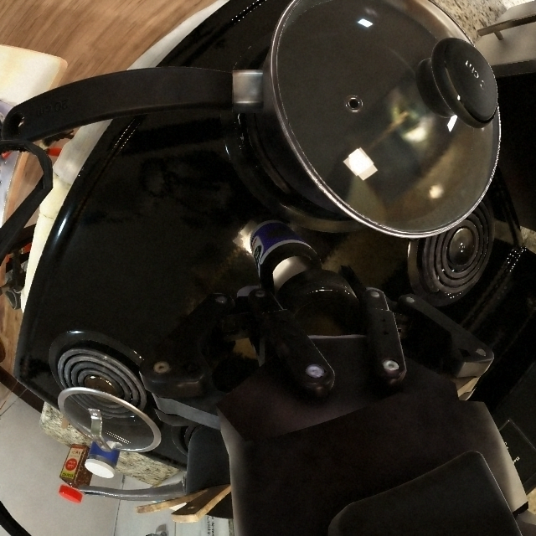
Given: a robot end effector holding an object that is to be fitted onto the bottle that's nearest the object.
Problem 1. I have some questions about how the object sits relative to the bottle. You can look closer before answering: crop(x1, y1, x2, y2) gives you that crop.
crop(260, 250, 390, 380)
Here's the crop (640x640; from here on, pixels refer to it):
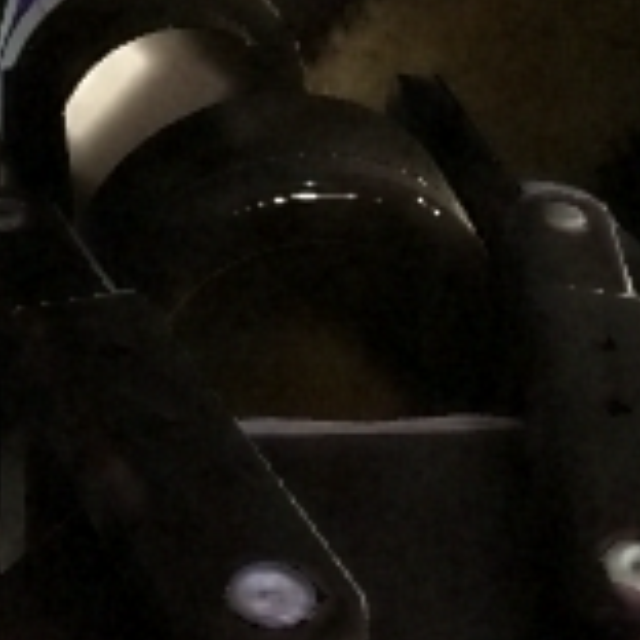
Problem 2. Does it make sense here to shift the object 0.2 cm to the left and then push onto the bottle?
No. Swing the object's back end 6° to the right and 6° toward the top of the picture, pivoting on its leading end. Then make that move, and slide it straight on.
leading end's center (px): (264, 267)
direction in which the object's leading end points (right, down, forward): [-0.04, -0.45, 0.89]
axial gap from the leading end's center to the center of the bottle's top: 3.4 cm
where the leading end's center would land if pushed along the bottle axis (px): (190, 146)
